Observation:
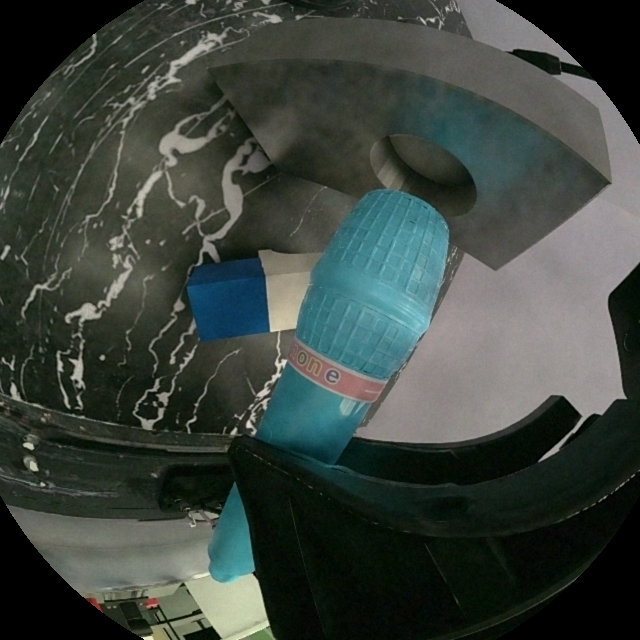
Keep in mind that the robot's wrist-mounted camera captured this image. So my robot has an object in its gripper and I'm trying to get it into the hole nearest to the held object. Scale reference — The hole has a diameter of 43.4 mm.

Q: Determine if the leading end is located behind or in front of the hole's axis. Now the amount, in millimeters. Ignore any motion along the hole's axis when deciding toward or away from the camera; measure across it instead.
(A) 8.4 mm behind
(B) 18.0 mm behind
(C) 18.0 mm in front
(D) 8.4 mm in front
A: A
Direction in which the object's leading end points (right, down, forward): [0.43, -0.90, -0.04]
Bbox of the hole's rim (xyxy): [370, 134, 476, 216]
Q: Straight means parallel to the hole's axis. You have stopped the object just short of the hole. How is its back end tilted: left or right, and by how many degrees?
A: Right, 5.2°
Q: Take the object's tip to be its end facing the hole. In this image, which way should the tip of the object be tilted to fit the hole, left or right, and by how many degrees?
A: Right, 5.2 degrees
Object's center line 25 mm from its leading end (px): [382, 270]
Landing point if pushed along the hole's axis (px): [419, 191]
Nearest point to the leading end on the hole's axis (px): [408, 203]
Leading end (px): [406, 214]
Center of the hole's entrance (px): [421, 179]
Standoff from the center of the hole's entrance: 12.5 mm
